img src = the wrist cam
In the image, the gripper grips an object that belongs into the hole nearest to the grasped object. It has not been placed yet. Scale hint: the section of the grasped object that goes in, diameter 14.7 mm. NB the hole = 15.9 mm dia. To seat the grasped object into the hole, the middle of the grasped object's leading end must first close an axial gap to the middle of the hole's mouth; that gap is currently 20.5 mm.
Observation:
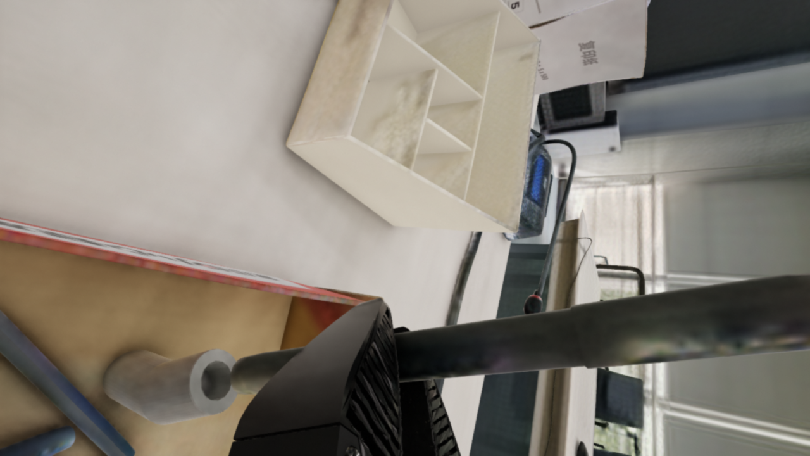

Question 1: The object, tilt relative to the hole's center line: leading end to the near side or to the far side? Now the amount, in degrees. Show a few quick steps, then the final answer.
Leading end at (242, 375)
50 mm back along its center line: (349, 363)
If it were straight, that would be at (353, 348)
The difference has a component of 5.6 px to the near side
At about 1.5 px/mm, that's 5.6 / 1.5 = 3.7 mm
Its back end leans asin(3.7 / 50) = 4° that way, so its leading end points to the far side
Answer: Far side, 4°
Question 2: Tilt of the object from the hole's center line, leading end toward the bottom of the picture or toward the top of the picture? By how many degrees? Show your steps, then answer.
Leading end at (242, 375)
50 mm back along its center line: (349, 363)
If it were straight, that would be at (353, 348)
The difference has a component of 13.2 px toward the bottom of the picture
At about 3.07 px/mm, that's 13.2 / 3.07 = 4.3 mm
Its back end leans asin(4.3 / 50) = 5° that way, so its leading end points toward the top of the picture
Answer: Up, 5°
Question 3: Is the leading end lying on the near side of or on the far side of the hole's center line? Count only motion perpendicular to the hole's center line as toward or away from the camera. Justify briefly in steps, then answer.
Leading end at (242, 375), hole at (217, 380)
Gap along the axis ≈ 20.5 mm
Pushed straight in, it lands at (202, 385)
Its miss has a component of 14.7 px to the near side
Scale that way ≈ 2.1 px/mm
Offset = 14.7 / 2.1 = 7.0 mm
Answer: Near side
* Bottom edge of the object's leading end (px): (242, 394)
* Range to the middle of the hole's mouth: 18.6 cm
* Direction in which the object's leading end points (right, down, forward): [-0.89, 0.24, 0.39]
